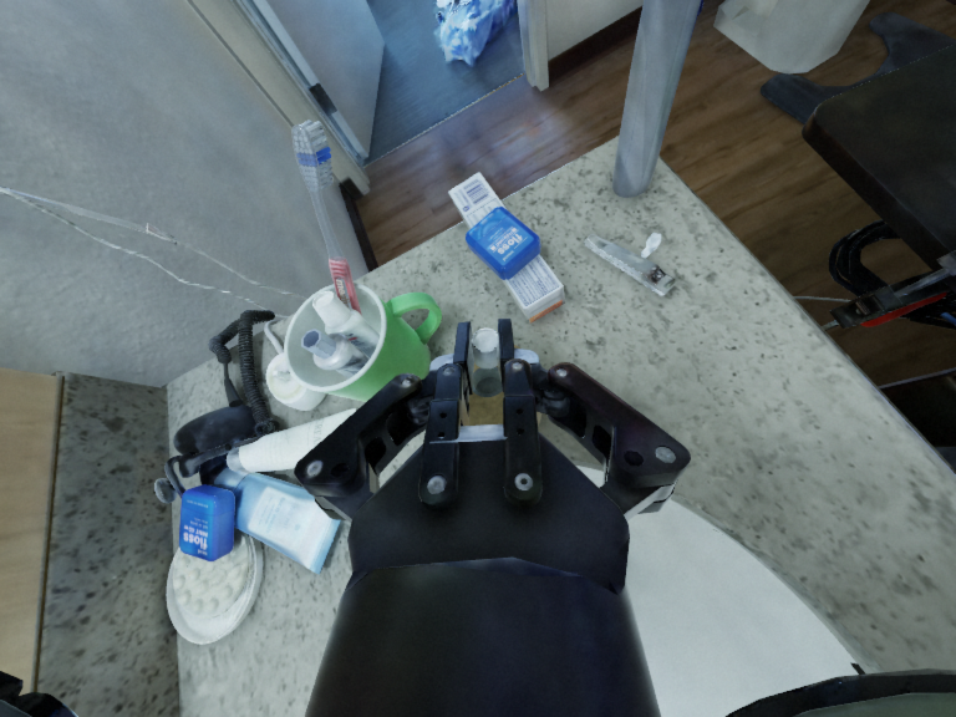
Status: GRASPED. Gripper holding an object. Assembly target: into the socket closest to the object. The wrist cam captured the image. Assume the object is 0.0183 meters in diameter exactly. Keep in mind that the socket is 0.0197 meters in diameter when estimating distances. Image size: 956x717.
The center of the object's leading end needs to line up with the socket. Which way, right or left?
left

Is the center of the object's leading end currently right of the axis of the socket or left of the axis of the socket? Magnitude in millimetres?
right, 3 mm

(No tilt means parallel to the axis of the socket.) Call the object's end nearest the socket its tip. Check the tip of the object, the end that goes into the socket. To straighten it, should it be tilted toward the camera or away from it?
Toward the camera
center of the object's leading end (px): (487, 355)
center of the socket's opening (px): (487, 381)
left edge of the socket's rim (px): (473, 384)
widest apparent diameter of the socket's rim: 30 px
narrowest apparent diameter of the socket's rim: 25 px
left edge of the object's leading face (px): (472, 358)
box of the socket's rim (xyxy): [473, 368, 502, 394]
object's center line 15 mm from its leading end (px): (485, 343)
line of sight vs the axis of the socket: 31°
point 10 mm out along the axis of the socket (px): (486, 373)
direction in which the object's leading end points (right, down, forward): [0.10, 0.42, 0.90]
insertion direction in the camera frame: [0.13, 0.57, 0.81]
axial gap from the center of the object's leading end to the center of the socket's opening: 29 mm
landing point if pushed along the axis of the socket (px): (492, 380)
